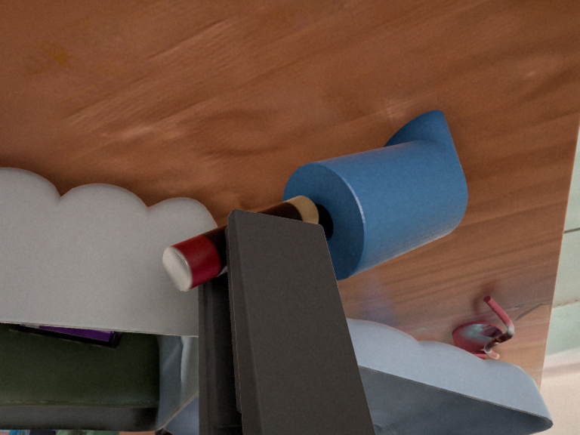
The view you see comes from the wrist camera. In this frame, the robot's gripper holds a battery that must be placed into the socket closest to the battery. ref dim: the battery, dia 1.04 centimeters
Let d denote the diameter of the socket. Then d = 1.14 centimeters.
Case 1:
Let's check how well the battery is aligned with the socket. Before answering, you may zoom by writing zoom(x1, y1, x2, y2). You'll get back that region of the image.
zoom(280, 150, 390, 260)
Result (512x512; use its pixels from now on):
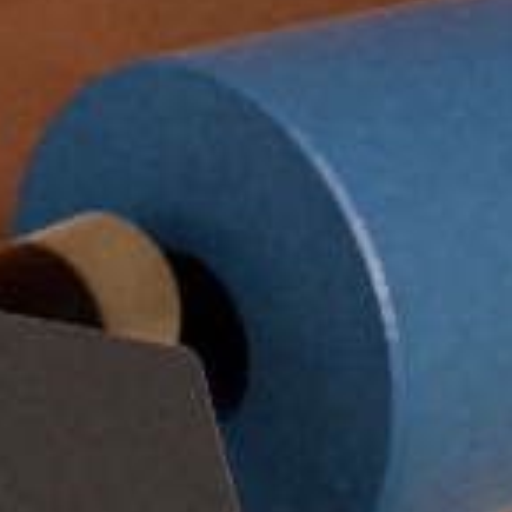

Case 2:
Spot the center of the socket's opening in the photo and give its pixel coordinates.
(183, 340)

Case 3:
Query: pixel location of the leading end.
(133, 287)

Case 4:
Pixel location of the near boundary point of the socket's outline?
(243, 323)

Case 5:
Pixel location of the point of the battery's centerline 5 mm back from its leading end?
(77, 311)

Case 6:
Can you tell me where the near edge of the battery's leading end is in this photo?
(189, 268)

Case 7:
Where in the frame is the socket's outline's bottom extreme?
(210, 430)

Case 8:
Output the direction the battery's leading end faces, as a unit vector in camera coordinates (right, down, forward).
[0.67, -0.29, 0.68]

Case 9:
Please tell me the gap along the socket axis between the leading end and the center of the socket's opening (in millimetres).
3 mm

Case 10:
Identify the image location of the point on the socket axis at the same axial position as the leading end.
(146, 352)

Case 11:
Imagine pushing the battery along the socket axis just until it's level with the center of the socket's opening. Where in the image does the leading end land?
(170, 276)

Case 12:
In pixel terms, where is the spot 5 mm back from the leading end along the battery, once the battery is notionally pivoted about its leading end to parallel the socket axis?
(69, 306)

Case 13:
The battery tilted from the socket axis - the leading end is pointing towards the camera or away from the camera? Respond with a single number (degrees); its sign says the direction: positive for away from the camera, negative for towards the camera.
6

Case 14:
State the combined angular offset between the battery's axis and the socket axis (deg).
8 degrees
